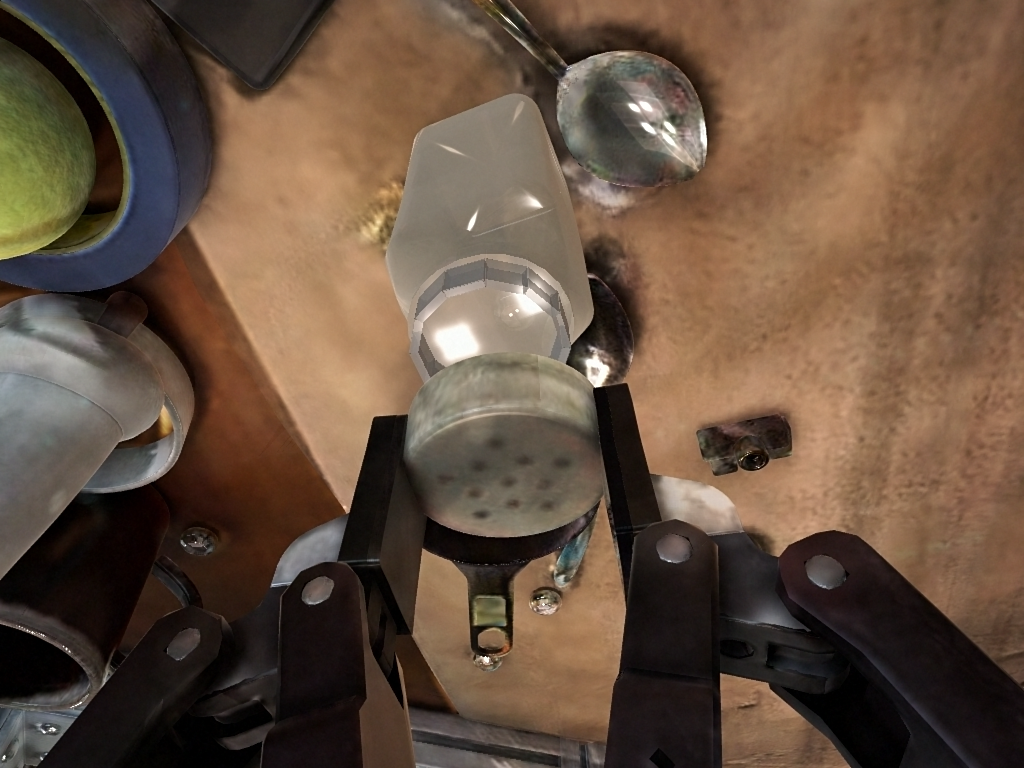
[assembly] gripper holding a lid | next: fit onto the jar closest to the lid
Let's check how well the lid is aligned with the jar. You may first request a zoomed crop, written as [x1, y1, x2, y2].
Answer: [330, 230, 710, 610]
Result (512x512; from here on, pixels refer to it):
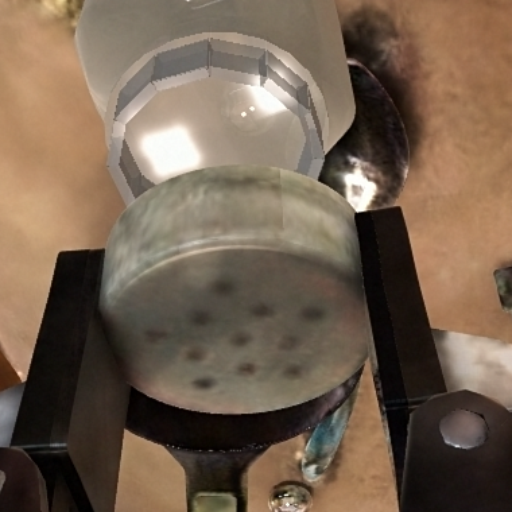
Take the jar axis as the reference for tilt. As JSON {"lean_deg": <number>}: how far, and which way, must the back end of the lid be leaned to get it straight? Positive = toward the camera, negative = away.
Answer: {"lean_deg": 7}
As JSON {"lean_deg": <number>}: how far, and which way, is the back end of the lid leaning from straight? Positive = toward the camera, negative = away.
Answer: {"lean_deg": -7}
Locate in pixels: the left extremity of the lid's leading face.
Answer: [105, 256]
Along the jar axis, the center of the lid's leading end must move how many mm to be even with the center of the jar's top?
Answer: 14.8 mm
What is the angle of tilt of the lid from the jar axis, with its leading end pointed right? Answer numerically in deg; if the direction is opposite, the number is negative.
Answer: -1
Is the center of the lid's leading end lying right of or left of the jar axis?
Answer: Right
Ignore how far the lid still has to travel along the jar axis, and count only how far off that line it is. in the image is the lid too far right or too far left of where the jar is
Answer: too far right
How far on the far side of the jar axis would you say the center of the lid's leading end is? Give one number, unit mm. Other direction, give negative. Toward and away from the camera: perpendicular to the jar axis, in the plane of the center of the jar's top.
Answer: +7.4
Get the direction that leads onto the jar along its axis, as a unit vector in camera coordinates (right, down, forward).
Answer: [-0.01, -0.62, 0.78]
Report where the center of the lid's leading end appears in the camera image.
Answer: [238, 256]
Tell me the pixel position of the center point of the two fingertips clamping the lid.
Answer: [237, 269]
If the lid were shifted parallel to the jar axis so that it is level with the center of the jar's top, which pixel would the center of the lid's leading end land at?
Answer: [237, 198]
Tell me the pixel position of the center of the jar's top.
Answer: [215, 161]
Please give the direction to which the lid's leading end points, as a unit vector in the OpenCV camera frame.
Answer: [-0.02, -0.71, 0.70]
